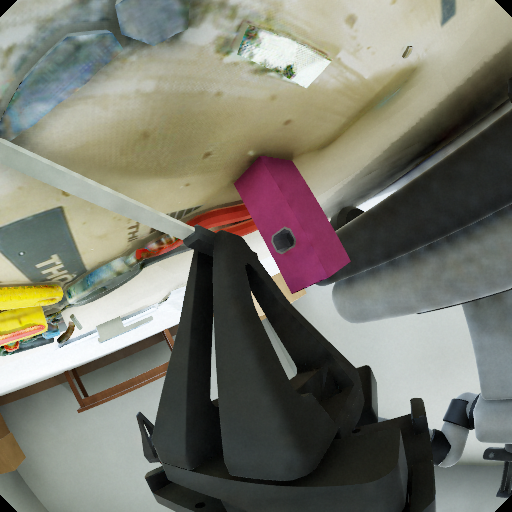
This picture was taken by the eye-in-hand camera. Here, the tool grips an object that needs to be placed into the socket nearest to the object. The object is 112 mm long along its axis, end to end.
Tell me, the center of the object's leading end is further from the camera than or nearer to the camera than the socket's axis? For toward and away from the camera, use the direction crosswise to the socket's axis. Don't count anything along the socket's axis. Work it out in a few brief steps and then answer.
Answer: Leading end at (251, 261), socket at (283, 240)
Gap along the axis ≈ 22.4 mm
Pushed straight in, it lands at (279, 251)
Its miss has a component of 6.5 px further from the camera
Scale that way ≈ 1.52 px/mm
Offset = 6.5 / 1.52 = 4.3 mm
Answer: Further
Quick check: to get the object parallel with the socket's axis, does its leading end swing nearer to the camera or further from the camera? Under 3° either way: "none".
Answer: Nearer
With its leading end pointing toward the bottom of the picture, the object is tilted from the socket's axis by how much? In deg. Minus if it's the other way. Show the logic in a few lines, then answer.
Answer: Leading end at (251, 261)
50 mm back along its center line: (160, 222)
If it were straight, that would be at (152, 296)
The difference has a component of 66.5 px toward the top of the picture
At about 3.08 px/mm, that's 66.5 / 3.08 = 21.6 mm
Its rear end leans asin(21.6 / 50) = 26° that way, so its leading end points toward the bottom of the picture
Answer: 26
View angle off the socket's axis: 36°
